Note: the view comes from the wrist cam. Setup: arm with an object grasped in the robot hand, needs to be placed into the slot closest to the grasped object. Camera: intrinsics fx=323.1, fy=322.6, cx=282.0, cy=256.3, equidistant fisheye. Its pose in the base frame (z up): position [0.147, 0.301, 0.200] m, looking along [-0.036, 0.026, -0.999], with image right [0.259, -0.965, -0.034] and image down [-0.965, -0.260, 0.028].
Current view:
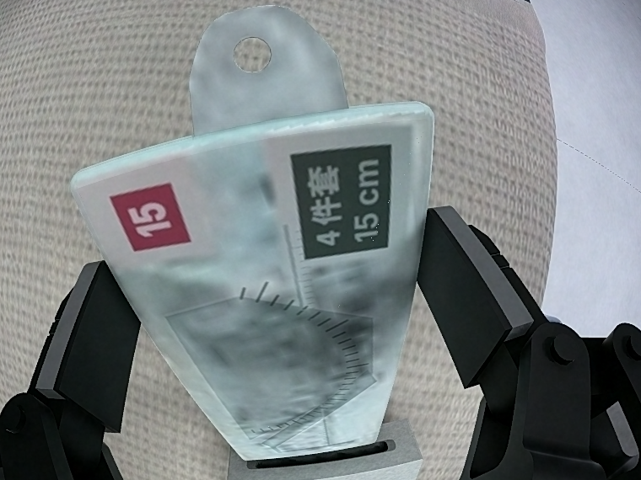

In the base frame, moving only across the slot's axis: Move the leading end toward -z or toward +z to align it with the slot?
+z
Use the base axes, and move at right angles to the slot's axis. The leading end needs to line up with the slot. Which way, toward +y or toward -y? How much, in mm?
-y, 6.5 mm
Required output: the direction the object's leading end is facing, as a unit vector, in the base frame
[-0.74, -0.31, -0.60]
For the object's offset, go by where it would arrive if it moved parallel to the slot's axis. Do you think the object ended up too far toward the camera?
No
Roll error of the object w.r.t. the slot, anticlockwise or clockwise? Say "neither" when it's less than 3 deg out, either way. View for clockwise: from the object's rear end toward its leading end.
neither
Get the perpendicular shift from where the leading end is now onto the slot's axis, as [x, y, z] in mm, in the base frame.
[1.5, -6.5, 2.8]
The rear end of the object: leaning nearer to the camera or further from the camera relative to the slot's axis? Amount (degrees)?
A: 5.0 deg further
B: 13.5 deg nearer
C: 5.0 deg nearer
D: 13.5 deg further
B
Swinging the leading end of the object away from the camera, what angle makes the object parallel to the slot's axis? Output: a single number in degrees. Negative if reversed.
-13.5
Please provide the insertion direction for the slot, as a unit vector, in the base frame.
[-0.84, -0.36, -0.39]
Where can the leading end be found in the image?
x=309, y=450
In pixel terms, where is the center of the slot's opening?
x=321, y=457
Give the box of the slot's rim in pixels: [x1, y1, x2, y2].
[254, 440, 389, 468]
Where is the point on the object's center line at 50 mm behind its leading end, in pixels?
x=302, y=418
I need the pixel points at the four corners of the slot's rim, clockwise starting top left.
x=254, y=458, x=386, y=440, x=389, y=450, x=254, y=468
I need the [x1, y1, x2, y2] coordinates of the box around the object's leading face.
[243, 433, 375, 461]
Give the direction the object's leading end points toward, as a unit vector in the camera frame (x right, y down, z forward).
[0.12, 0.78, 0.62]
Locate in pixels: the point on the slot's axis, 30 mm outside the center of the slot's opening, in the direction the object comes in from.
x=318, y=430
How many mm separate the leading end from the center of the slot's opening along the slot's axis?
5.4 mm
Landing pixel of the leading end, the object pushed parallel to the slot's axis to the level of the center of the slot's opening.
x=309, y=454
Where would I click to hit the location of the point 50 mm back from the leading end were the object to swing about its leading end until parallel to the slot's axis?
x=299, y=398
